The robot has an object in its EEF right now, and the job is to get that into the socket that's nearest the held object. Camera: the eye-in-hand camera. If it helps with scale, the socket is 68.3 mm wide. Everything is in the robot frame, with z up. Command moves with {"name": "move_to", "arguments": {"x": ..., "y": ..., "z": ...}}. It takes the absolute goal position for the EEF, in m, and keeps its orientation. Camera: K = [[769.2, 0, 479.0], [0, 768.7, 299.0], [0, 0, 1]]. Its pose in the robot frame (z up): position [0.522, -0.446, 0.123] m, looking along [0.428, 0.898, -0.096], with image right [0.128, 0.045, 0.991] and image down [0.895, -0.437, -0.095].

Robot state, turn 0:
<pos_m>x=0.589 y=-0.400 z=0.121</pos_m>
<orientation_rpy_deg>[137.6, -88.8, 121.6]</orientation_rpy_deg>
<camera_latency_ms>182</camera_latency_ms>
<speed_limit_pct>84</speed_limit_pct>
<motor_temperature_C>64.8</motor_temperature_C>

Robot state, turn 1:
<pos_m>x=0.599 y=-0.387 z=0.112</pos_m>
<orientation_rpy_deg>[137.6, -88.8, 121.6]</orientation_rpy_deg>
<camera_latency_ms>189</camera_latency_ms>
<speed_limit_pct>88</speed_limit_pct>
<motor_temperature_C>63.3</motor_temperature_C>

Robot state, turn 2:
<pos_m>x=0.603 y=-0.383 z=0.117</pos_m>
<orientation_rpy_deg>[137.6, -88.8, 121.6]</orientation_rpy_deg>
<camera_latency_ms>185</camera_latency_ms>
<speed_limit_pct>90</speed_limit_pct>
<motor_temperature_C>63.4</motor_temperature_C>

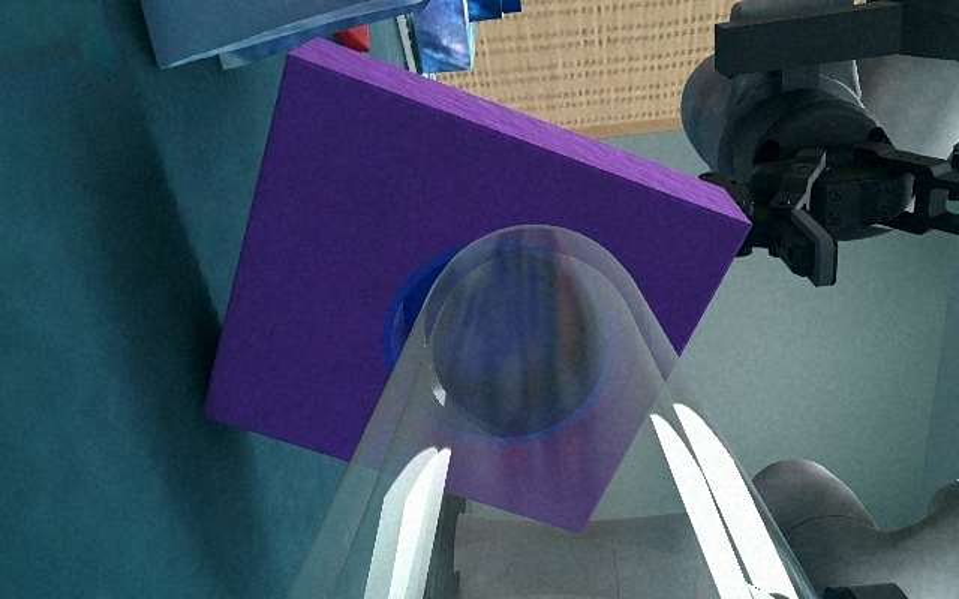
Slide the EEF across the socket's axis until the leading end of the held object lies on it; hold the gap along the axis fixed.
{"name": "move_to", "arguments": {"x": 0.613, "y": -0.383, "z": 0.105}}

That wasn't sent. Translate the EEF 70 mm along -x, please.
{"name": "move_to", "arguments": {"x": 0.533, "y": -0.383, "z": 0.117}}
